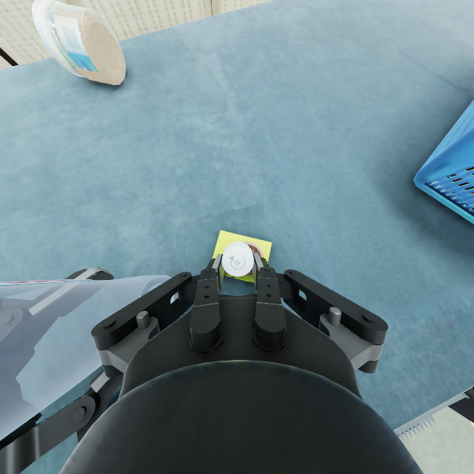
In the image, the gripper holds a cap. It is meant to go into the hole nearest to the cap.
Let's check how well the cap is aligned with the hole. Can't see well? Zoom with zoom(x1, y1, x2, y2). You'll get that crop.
zoom(180, 200, 280, 300)
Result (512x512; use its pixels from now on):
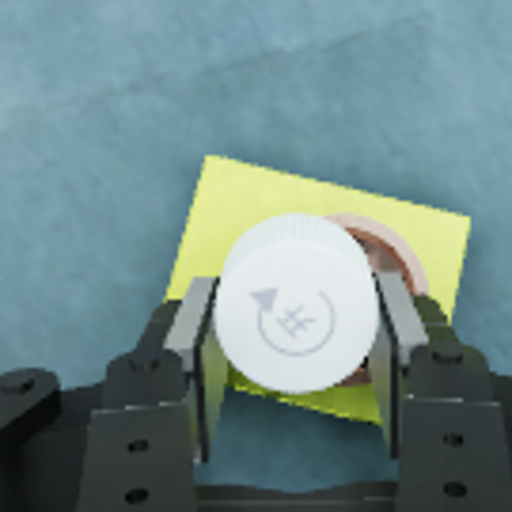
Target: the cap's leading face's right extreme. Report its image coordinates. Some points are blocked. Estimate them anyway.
(371, 285)
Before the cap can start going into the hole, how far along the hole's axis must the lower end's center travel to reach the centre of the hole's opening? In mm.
Unclear from nearly end-on: roughly 2 to 19 mm. A look from the side would settle it.
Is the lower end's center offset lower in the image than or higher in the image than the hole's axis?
higher
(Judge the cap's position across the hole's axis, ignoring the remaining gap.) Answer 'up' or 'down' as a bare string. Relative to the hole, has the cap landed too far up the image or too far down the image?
up
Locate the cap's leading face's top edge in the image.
(296, 212)
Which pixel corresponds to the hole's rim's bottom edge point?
(345, 371)
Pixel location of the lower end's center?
(296, 285)
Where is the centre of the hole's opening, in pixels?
(344, 297)
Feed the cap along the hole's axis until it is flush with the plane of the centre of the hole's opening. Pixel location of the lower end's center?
(296, 290)
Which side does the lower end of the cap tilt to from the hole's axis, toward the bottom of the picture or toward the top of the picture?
up
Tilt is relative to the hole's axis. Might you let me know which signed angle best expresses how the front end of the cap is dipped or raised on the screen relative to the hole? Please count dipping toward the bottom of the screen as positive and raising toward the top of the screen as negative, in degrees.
-26.1°
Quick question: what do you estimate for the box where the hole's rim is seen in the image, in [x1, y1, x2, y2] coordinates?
[272, 227, 415, 371]
